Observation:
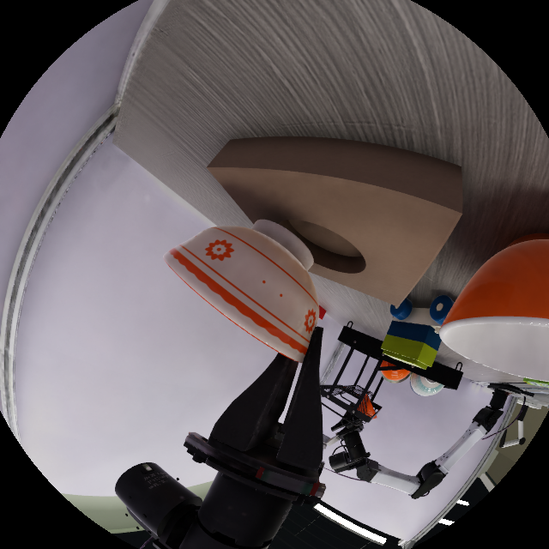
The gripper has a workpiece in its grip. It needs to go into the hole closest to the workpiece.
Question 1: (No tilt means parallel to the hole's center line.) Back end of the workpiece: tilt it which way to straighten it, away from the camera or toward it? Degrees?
Away from the camera, 2°
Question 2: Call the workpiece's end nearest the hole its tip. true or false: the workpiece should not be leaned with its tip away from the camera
true
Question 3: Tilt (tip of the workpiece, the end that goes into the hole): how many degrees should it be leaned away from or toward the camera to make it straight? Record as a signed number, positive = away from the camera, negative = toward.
-2°
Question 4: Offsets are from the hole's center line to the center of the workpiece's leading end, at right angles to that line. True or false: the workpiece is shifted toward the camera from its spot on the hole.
True
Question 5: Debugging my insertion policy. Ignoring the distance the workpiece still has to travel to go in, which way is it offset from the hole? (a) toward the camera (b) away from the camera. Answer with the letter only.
a
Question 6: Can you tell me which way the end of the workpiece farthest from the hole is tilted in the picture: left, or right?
Left
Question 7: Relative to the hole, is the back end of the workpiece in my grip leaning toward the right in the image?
No
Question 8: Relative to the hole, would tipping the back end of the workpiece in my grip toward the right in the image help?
Yes
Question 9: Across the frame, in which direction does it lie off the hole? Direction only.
left
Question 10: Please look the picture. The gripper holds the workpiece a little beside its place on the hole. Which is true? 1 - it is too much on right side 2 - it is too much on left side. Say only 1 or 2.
2
